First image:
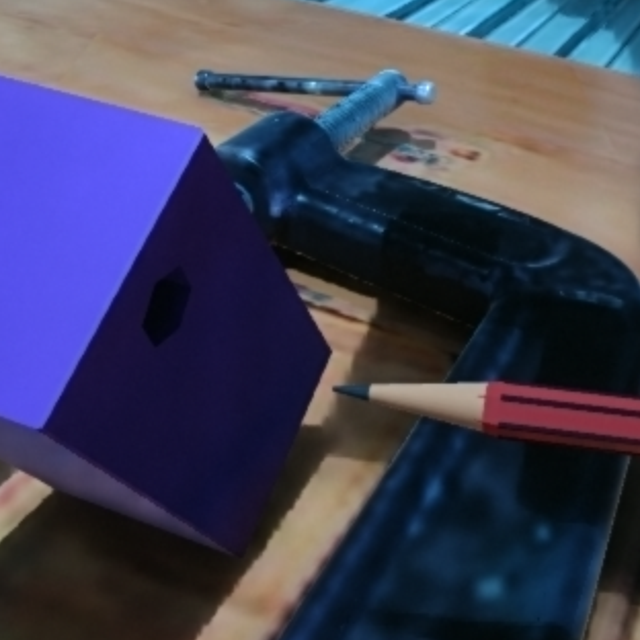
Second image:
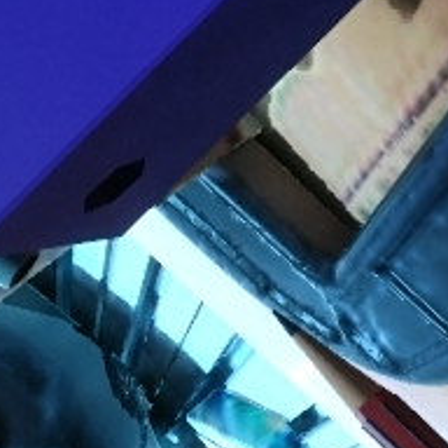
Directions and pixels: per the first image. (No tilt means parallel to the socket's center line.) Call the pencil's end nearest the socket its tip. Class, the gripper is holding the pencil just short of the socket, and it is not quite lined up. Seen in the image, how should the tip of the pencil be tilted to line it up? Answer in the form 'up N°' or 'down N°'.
up 10°
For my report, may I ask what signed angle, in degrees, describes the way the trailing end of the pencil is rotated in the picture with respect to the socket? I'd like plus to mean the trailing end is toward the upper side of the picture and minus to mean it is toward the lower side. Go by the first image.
+10°
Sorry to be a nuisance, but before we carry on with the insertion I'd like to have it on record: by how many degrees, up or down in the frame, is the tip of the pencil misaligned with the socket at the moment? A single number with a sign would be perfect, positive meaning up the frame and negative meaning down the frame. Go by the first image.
-10°
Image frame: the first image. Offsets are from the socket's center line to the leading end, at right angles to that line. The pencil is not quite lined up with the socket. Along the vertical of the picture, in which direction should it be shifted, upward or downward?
Upward
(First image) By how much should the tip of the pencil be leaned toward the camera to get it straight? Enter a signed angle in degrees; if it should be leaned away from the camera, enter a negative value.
-5°
